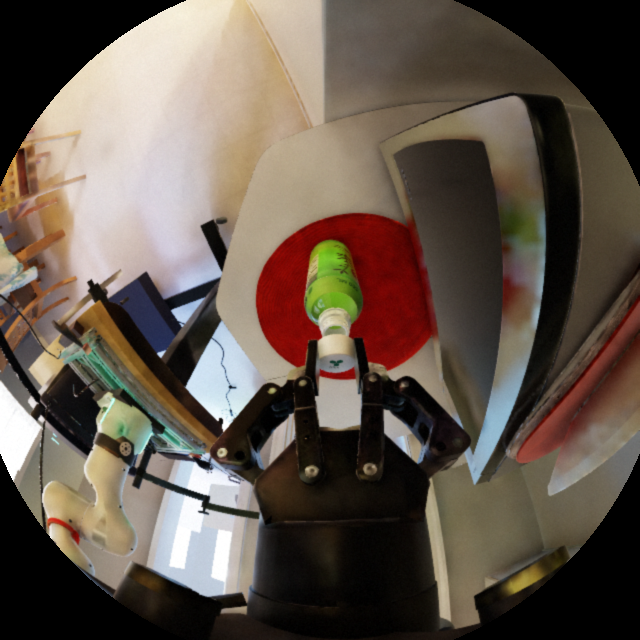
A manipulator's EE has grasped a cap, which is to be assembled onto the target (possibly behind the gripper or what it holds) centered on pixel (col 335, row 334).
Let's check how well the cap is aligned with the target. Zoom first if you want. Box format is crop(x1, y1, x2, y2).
crop(300, 270, 430, 400)
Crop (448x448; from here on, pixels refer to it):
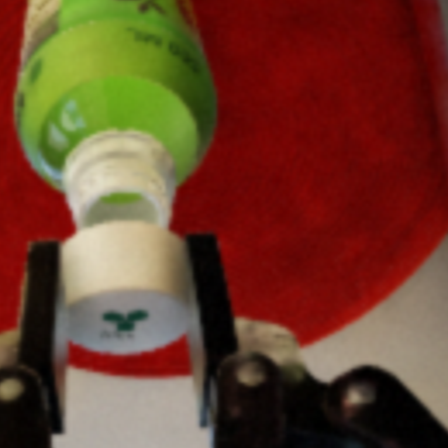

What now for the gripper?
Tilt the cap's rear end 15° closer to the camera, pivoting on its leading end. Shift the cap 15 mm farther from the camera. Then slide it straight on.

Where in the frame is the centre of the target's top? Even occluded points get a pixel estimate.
(122, 223)

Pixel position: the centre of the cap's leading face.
(122, 257)

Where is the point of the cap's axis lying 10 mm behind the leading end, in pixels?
(124, 295)

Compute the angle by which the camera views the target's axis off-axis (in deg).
38

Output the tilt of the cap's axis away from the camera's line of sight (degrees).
56

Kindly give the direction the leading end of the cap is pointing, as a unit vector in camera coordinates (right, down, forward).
[0.00, -0.77, 0.64]

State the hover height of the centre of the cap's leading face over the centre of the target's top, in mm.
31

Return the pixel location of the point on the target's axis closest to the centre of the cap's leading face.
(127, 304)

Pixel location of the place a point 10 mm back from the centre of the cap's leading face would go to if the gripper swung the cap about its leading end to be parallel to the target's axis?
(124, 287)

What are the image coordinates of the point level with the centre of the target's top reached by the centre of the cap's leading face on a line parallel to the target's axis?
(118, 178)
